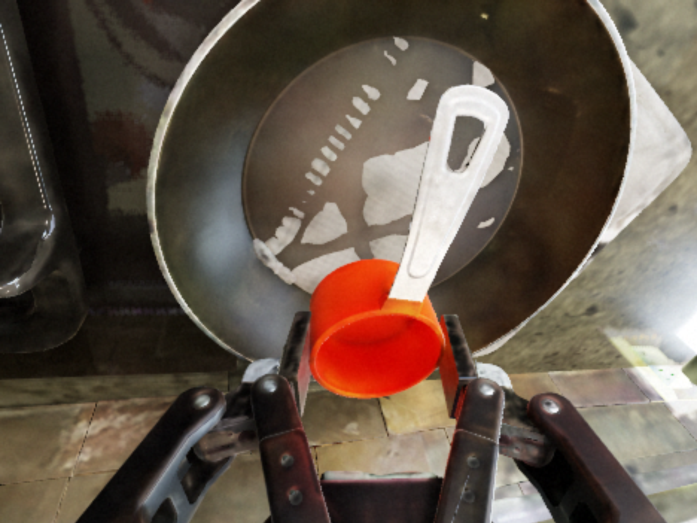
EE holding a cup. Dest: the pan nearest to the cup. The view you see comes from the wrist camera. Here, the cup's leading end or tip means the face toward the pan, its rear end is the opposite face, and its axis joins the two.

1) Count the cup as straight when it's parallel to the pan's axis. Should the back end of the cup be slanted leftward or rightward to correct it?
It should be slanted rightward.

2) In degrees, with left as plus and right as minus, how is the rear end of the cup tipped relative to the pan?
+4.8°

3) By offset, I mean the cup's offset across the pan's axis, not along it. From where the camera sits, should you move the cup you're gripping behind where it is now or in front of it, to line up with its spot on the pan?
In front

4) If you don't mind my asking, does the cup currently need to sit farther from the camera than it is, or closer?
closer

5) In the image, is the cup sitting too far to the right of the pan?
No

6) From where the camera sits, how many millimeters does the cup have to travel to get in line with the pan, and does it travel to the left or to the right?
29.1 mm, to the right
